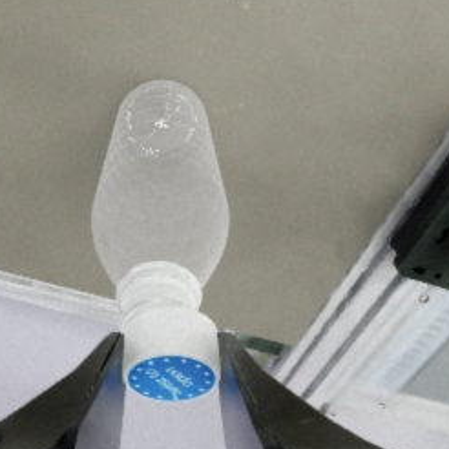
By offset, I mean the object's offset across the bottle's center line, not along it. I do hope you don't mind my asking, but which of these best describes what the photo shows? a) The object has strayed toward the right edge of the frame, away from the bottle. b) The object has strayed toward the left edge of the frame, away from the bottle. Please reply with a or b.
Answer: a
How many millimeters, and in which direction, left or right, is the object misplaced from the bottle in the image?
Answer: 4.3 mm, right
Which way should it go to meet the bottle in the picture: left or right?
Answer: Left
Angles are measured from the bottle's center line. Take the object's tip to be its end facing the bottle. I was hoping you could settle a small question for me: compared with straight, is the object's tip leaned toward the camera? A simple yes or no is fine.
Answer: Yes
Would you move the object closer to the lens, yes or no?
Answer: No
